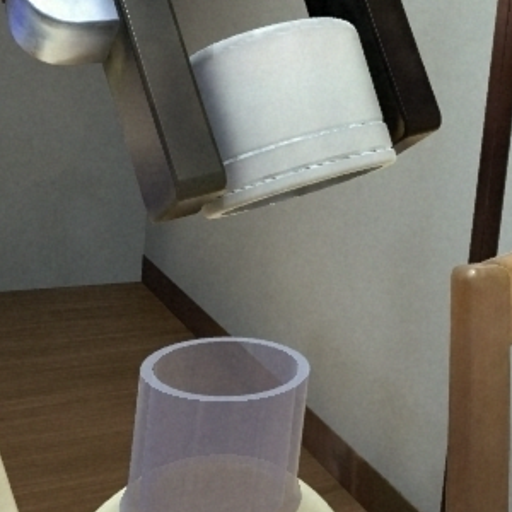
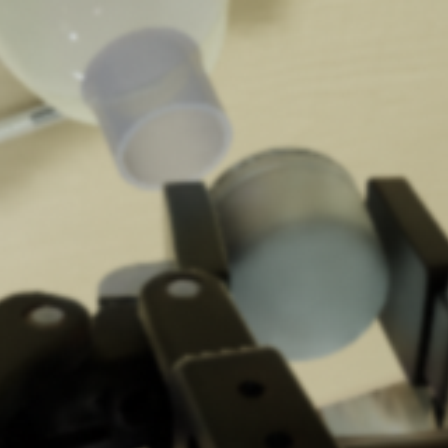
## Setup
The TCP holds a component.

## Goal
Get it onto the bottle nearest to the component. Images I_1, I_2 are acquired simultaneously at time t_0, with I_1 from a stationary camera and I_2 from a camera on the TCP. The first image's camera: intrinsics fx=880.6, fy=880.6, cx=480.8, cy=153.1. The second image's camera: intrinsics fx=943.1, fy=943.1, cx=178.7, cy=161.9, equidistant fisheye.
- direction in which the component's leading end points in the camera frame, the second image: [-0.07, -0.43, 0.90]
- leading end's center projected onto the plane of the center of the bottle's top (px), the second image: [230, 125]
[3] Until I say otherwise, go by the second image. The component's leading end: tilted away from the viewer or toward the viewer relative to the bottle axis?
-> away
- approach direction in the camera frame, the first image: [-0.11, 0.98, 0.14]
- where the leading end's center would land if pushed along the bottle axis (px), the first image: [290, 348]
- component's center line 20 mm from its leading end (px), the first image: [267, 71]
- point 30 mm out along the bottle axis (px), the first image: [242, 172]
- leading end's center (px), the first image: [303, 190]
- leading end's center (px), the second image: [279, 221]
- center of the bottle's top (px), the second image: [175, 148]
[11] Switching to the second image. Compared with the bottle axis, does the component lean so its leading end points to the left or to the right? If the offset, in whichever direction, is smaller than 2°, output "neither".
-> right
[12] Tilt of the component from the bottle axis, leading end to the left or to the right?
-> right
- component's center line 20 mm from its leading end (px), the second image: [298, 279]
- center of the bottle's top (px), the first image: [228, 365]
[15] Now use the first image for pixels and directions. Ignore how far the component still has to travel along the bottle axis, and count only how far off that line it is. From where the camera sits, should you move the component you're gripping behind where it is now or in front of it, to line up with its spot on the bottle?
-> In front
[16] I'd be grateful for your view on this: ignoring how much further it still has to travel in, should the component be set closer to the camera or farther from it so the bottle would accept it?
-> closer
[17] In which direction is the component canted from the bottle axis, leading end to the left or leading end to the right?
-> right
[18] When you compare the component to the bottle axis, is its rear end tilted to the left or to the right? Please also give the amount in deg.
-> left, 21°
